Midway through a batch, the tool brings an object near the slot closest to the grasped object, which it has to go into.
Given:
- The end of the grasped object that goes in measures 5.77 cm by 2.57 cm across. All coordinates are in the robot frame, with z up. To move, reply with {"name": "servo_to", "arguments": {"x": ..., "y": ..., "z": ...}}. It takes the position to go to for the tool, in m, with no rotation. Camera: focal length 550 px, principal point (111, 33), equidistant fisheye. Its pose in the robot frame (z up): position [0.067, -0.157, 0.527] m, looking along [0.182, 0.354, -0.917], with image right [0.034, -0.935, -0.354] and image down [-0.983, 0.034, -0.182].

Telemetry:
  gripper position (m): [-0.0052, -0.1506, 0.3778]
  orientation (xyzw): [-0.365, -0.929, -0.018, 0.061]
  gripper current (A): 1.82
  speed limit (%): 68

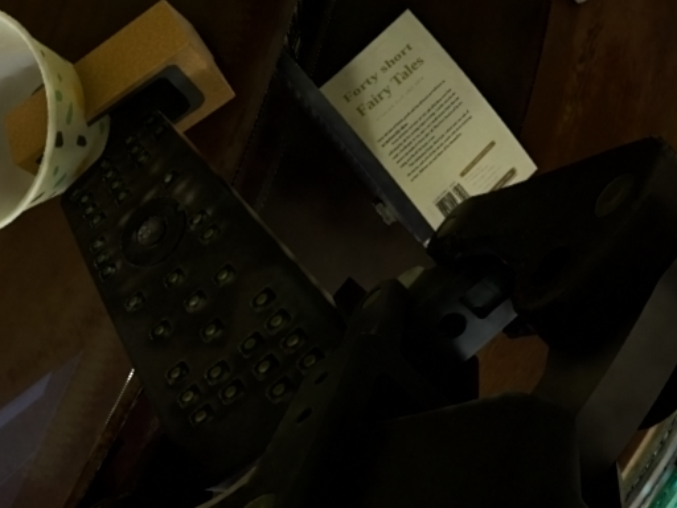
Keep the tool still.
{"name": "servo_to", "arguments": {"x": -0.0052, "y": -0.1506, "z": 0.3778}}
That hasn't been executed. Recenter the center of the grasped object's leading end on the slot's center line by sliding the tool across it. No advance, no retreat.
{"name": "servo_to", "arguments": {"x": -0.0008, "y": -0.1563, "z": 0.3786}}
